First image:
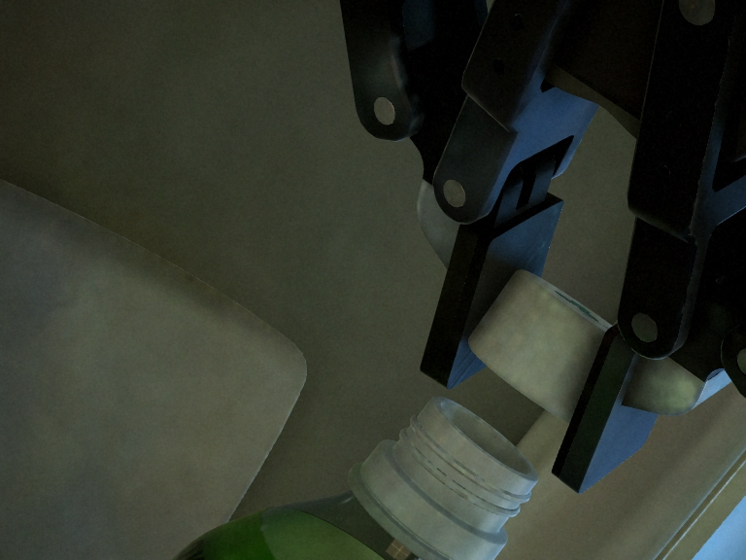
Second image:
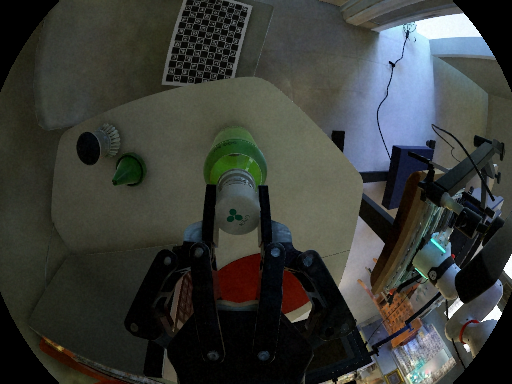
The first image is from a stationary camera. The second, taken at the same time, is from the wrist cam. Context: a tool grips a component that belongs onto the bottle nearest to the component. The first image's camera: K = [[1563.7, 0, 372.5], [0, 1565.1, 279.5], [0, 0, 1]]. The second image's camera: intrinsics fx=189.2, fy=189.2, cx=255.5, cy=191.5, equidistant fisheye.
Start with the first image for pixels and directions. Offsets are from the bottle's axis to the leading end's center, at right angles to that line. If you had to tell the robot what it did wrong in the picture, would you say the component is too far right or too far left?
I'd say it's too far right.
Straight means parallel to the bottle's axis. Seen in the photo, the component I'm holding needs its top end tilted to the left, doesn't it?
No
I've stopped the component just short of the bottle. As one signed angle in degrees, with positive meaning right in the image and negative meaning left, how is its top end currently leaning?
-3°
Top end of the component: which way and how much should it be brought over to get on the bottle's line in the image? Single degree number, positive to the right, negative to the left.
3°
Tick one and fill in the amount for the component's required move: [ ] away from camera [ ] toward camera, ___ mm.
Toward camera, 2.0 mm
